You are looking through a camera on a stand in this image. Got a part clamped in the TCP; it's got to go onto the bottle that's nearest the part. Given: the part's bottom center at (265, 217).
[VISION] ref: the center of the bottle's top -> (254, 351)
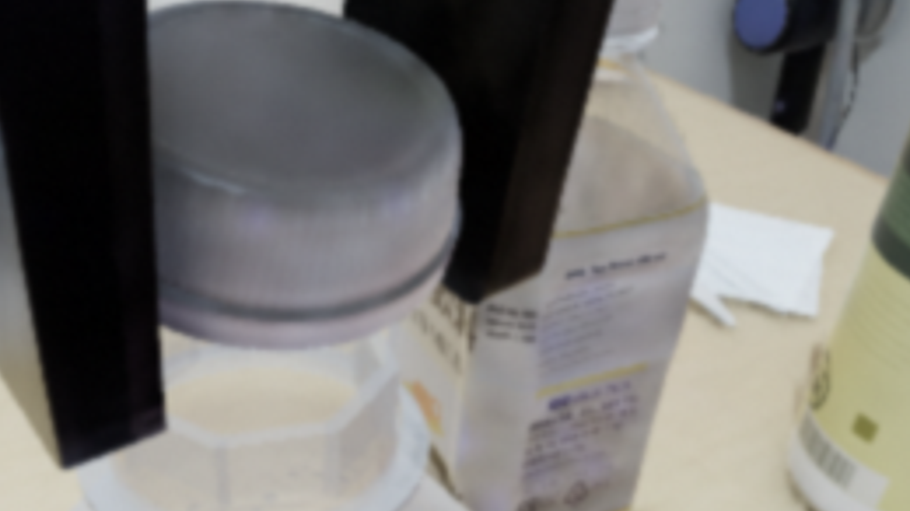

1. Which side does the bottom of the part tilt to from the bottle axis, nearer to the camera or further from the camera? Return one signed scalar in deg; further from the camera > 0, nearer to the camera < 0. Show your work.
If it were straight, the part would be seen about 63° from end-on
It's seen about 49° from end-on
Its upper end leans 63 - 49 = 14° nearer to the camera, so its bottom points further from the camera
Answer: +14

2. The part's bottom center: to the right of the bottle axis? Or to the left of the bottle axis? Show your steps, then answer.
Bottom at (265, 217), bottle at (254, 351)
Gap along the axis ≈ 11.8 mm
Pushed straight on, it lands at (270, 345)
Its miss has a component of 16.6 px to the right
Scale that way ≈ 12.23 px/mm
Offset = 16.6 / 12.23 = 1.4 mm
Answer: Right

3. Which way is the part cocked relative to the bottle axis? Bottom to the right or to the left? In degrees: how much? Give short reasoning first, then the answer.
Bottom at (265, 217)
10 mm back along its center line: (279, 105)
If it were straight, that would be at (260, 87)
The difference has a component of 17.7 px to the right
At about 14.74 px/mm, that's 17.7 / 14.74 = 1.2 mm
Its upper end leans asin(1.2 / 10) = 7° that way, so its bottom points to the left
Answer: Left, 7°

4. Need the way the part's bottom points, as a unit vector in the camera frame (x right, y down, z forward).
[-0.21, 0.64, 0.74]

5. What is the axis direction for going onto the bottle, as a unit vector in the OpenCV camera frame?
[-0.05, 0.80, 0.59]

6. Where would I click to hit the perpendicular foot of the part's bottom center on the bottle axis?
(247, 222)
